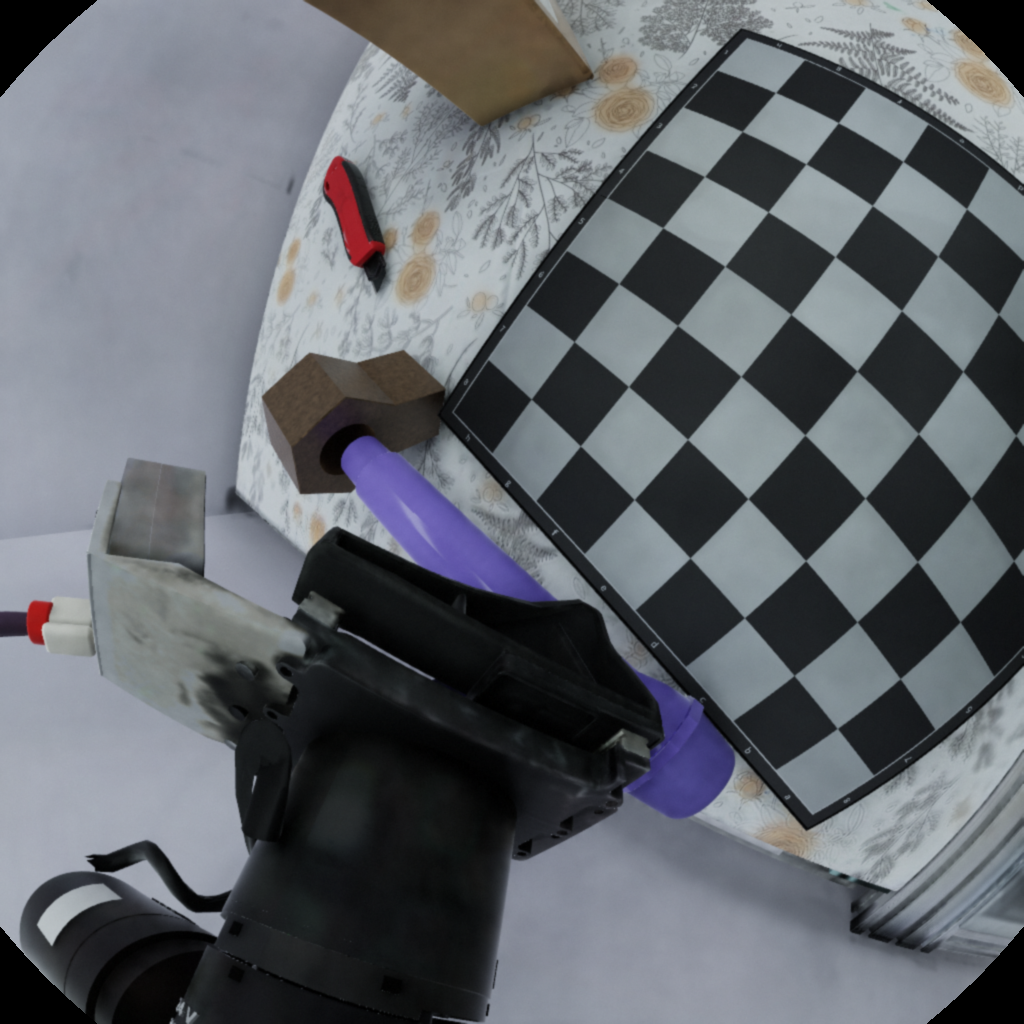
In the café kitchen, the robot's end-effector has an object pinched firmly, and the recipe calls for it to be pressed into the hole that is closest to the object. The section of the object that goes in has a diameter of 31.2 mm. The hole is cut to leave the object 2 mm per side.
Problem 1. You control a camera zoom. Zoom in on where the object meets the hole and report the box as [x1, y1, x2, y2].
[240, 420, 470, 650]
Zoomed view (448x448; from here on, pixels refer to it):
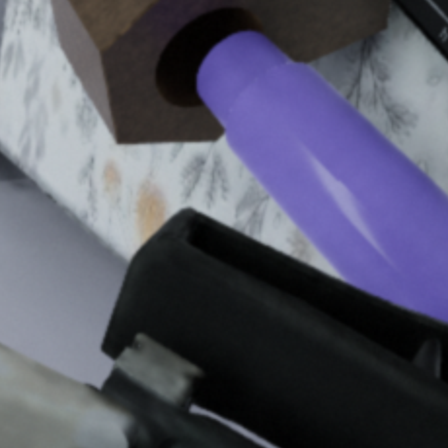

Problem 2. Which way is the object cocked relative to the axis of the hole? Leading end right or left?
Left

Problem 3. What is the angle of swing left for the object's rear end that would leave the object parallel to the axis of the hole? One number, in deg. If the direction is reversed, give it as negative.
4

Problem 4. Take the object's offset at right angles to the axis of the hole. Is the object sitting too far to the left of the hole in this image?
No

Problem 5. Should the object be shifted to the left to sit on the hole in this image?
Yes

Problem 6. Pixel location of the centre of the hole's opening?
[210, 58]

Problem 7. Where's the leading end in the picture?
[232, 66]

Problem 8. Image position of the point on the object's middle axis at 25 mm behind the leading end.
[282, 120]

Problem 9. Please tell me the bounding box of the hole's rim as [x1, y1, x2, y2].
[155, 7, 264, 107]

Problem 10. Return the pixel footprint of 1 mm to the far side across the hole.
2.3

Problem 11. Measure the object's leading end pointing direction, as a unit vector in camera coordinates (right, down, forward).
[-0.70, -0.63, 0.35]

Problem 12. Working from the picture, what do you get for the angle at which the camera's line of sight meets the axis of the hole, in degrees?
50°

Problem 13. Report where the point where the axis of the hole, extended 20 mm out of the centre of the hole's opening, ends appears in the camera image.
[244, 103]

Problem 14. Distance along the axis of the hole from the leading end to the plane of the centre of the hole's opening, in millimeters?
7.1 mm

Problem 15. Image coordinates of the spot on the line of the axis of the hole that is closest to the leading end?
[222, 74]

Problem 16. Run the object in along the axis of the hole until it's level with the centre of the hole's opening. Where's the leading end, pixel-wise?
[220, 51]
